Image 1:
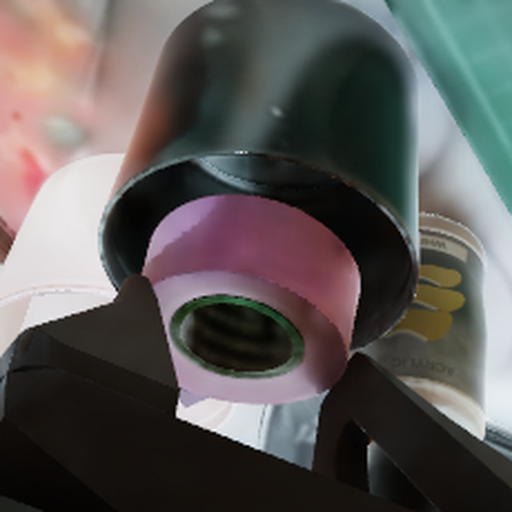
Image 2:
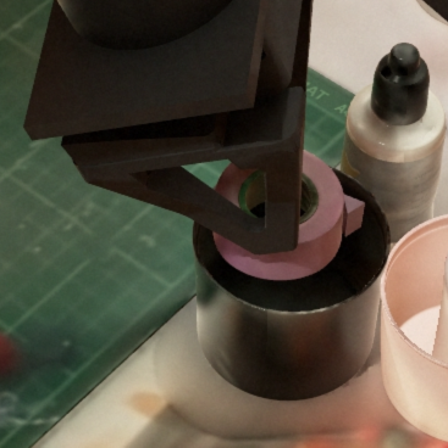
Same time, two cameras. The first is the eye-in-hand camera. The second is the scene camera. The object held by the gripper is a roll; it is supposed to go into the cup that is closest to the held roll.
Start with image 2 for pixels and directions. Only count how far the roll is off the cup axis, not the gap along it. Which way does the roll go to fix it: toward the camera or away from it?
Away from the camera, 1.9 mm.
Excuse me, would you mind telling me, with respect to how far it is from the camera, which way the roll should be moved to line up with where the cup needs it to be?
Farther from the camera
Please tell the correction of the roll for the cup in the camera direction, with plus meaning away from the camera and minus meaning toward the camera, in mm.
+1.9 mm
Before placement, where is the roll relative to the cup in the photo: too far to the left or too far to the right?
It's too far to the left.
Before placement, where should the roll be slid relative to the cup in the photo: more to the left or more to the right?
It should be slid more to the right.
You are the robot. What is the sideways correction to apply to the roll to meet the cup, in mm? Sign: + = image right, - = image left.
+4.9 mm
